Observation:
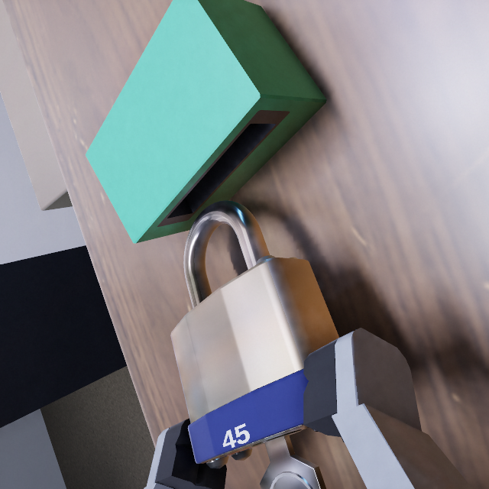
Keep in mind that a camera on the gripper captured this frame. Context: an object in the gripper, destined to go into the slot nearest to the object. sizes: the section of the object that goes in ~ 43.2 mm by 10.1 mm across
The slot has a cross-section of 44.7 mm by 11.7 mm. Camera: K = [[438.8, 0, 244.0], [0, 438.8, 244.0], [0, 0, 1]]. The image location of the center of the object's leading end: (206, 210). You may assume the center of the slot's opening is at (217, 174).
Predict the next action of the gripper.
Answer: Tilt the object's back end 11° right and 14° to the far side, pivoting on its leading end. Shift the object 9 mm right and 15 mm to the near side. Then push it straight in.
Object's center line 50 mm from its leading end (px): (251, 357)
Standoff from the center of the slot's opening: 3 mm
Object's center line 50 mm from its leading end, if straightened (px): (286, 344)
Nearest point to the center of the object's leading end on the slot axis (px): (222, 182)
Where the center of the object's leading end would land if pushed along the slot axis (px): (202, 203)
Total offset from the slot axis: 18 mm
